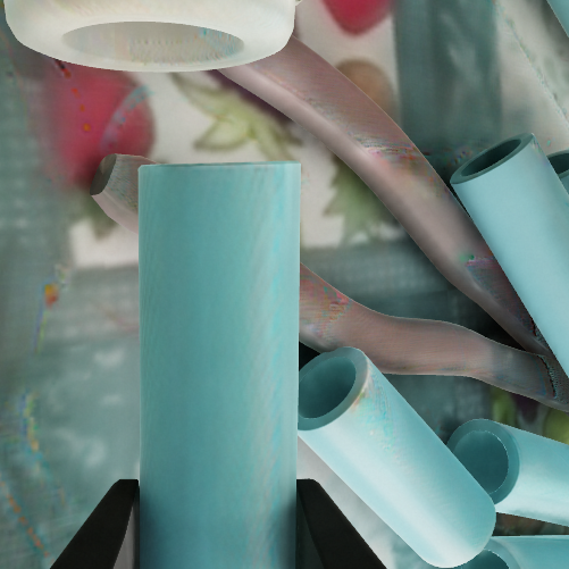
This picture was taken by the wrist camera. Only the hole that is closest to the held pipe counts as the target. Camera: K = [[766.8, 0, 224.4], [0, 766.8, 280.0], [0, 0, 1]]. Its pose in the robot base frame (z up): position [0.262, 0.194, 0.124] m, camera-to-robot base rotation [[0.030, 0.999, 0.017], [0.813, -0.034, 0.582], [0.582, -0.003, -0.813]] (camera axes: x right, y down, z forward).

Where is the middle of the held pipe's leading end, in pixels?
(219,159)
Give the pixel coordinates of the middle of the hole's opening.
(153,46)
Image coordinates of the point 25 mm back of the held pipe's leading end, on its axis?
(218,349)
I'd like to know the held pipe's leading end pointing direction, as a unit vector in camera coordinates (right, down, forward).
[0.01, -0.99, -0.11]
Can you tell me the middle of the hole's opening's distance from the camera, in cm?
10.1 cm
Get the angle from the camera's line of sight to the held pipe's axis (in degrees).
87
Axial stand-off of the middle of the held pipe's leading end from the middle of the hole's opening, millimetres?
13.9 mm
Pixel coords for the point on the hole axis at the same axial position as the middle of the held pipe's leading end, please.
(154,157)
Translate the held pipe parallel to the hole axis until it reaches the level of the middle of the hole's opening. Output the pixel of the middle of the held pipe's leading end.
(219,49)
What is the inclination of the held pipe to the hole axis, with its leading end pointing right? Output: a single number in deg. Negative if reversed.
0
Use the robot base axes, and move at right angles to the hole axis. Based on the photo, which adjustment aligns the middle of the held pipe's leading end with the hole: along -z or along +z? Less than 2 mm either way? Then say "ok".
-z
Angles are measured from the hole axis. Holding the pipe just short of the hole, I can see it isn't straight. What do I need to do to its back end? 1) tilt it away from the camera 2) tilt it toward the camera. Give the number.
2
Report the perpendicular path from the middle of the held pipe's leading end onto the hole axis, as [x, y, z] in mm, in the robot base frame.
[-0.2, -7.8, -3.2]
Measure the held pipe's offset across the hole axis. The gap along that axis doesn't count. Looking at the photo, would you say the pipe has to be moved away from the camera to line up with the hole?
No
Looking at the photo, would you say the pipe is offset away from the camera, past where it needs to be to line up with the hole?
Yes
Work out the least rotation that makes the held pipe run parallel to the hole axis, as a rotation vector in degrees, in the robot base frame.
[0, -2, -1]
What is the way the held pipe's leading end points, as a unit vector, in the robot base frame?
[-1.00, -0.02, 0.09]
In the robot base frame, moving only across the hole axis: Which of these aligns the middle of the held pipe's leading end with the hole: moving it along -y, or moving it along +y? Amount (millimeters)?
7.8 mm -y
